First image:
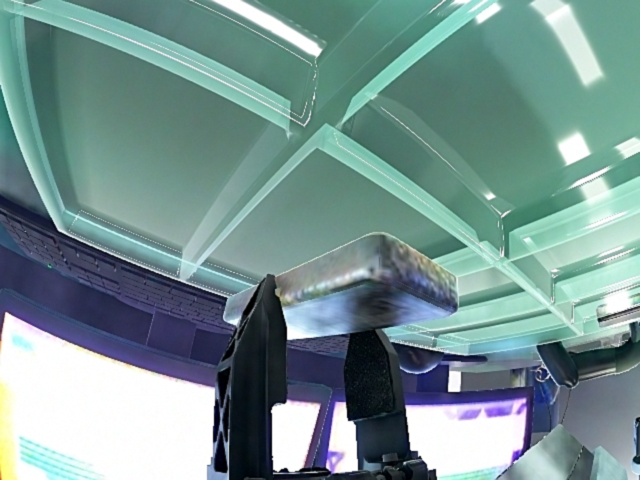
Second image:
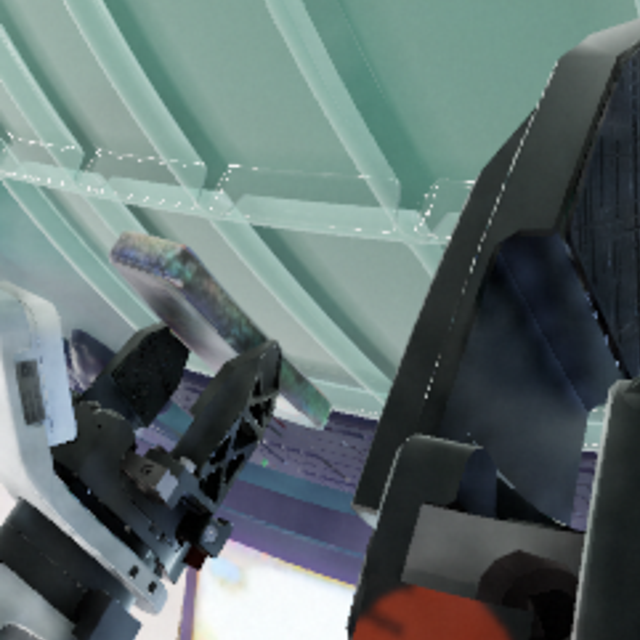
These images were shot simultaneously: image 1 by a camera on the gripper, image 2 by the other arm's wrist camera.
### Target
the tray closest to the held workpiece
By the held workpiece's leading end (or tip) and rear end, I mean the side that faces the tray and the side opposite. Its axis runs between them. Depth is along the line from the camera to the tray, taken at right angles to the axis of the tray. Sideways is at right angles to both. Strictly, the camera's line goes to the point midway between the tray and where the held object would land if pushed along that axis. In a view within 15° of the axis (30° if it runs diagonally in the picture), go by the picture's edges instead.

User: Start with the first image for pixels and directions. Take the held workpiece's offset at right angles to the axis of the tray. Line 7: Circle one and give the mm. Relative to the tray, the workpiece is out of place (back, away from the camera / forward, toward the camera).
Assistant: Forward, toward the camera, 6 mm

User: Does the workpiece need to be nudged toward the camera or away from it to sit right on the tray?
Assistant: Away from it

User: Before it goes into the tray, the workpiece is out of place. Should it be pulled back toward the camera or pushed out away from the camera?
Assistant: Pushed out

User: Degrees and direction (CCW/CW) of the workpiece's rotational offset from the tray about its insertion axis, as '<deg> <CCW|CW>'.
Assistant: 2 CW

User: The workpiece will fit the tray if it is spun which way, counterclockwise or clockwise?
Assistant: counterclockwise

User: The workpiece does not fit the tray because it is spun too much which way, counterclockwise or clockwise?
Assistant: clockwise

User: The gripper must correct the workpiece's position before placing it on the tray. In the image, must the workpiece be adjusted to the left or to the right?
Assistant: To the left

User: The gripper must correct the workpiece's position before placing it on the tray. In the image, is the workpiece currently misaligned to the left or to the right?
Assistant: To the right

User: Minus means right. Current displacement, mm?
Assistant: -9 mm
